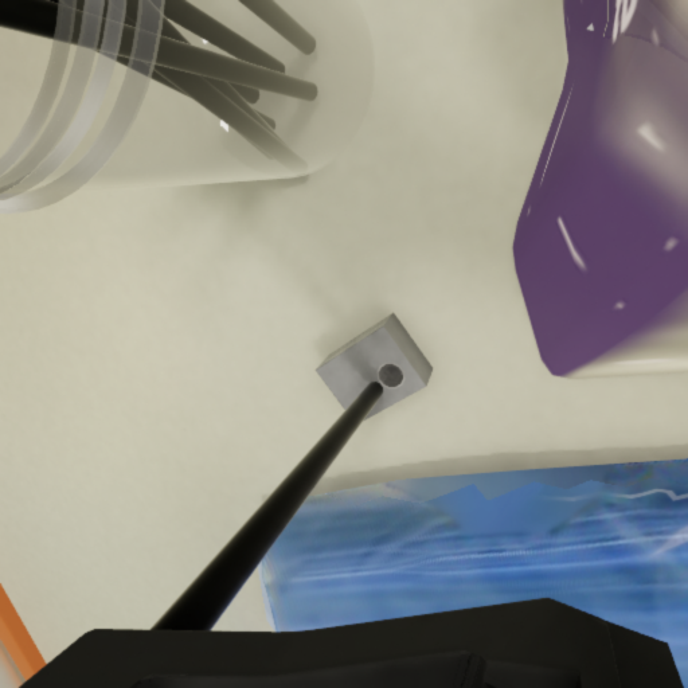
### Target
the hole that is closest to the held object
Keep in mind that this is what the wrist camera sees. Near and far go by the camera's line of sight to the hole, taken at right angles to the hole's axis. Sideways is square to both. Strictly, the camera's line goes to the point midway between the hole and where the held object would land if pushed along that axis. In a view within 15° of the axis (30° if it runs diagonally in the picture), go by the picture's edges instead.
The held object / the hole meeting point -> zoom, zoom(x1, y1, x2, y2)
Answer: zoom(320, 290, 460, 430)
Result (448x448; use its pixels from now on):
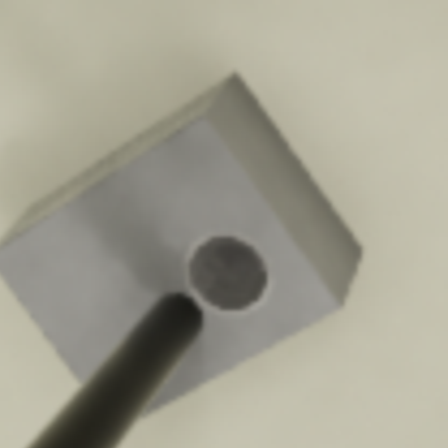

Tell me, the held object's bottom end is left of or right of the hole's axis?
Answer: Left

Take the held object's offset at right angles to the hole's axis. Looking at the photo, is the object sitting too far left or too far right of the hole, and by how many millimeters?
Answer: Too far left, 3.5 mm

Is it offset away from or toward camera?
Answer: Away

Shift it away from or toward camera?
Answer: Toward

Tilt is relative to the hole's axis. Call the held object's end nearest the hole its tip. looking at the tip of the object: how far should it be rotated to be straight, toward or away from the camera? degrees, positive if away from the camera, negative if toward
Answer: -9°

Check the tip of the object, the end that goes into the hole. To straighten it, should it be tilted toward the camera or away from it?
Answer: Toward the camera
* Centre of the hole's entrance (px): (227,273)
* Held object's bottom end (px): (176,319)
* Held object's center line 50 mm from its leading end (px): (95,421)
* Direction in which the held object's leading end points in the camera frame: [0.27, -0.17, 0.95]
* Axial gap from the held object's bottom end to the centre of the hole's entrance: 11.4 mm
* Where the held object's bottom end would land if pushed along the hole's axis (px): (193,290)
